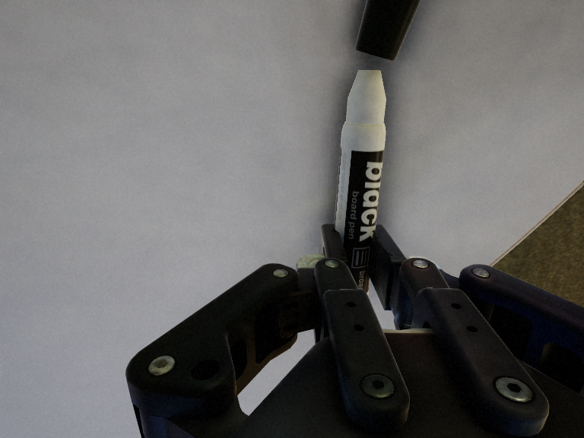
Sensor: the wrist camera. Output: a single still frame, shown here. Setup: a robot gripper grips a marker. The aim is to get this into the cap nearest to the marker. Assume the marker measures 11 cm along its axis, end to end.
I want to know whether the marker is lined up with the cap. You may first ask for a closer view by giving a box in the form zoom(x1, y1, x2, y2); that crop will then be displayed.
zoom(260, 10, 460, 210)
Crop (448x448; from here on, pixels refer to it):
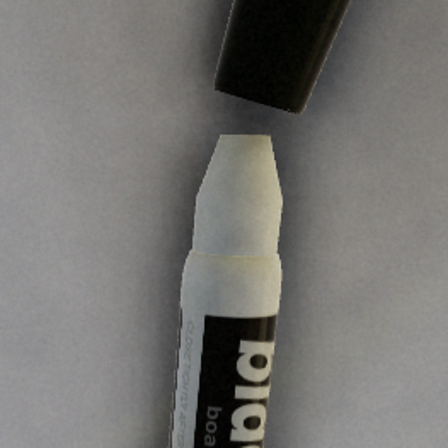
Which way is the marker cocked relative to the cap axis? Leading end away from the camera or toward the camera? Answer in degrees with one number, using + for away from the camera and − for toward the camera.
3
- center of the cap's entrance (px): (257, 100)
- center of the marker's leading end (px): (245, 135)
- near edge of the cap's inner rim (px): (257, 99)
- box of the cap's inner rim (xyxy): [213, 87, 300, 112]
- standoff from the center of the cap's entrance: 5.5 mm
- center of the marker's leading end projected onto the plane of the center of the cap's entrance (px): (257, 99)
